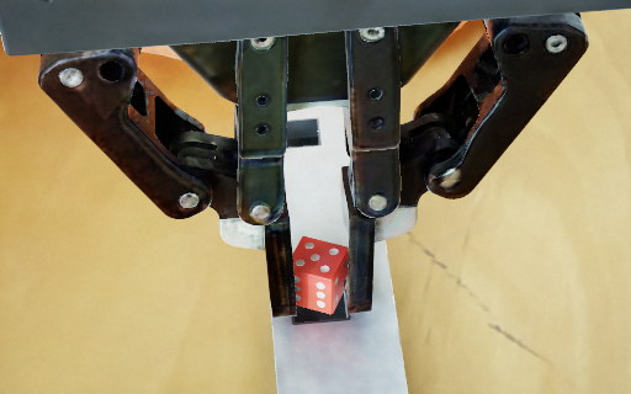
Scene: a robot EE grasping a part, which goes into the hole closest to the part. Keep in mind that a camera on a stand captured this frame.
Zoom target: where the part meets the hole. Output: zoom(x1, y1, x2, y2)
zoom(260, 220, 390, 350)
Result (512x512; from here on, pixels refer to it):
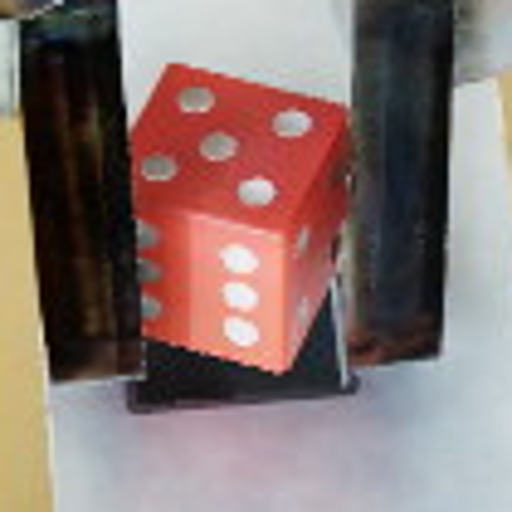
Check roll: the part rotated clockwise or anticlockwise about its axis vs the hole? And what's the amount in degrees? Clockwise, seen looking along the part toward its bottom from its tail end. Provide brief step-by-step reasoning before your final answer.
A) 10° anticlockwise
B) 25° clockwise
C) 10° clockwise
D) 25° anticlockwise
Across its bottom, its midline runs from (136, 261) to (320, 309)
Matched to the hole, that would run from (129, 291) to (325, 278)
So it's rolled about 25° clockwise
=> B
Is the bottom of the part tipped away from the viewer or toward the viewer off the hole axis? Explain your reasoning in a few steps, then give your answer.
If it were straight, the part would be seen about 35° from end-on
It's seen about 44° from end-on
Its tail end leans 44 - 35 = 9° away from the viewer, so its bottom points toward the viewer
=> toward
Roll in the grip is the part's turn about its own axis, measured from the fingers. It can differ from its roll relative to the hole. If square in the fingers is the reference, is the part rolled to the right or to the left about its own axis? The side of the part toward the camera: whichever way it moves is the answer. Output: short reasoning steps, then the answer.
Across its bottom, its midline runs from (136, 261) to (320, 309)
Square in the fingers, that would run from (129, 292) to (325, 278)
So it's rolled about 26° to the left
=> left
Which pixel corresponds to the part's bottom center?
(227, 285)
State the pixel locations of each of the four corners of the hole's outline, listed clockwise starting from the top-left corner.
(121, 233), (328, 215), (349, 387), (137, 405)
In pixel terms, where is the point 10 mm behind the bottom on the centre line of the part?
(226, 187)
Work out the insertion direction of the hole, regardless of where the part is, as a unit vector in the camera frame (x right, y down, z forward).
[0.03, 0.63, 0.78]
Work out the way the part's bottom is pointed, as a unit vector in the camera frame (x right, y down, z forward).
[0.01, 0.74, 0.67]
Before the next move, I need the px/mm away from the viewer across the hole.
11.3
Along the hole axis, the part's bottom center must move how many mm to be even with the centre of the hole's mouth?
3.1 mm
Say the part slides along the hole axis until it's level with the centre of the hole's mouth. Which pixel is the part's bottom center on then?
(229, 309)
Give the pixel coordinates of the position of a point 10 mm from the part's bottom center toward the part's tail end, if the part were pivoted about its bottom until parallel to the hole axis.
(223, 203)
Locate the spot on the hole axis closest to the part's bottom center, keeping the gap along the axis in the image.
(232, 285)
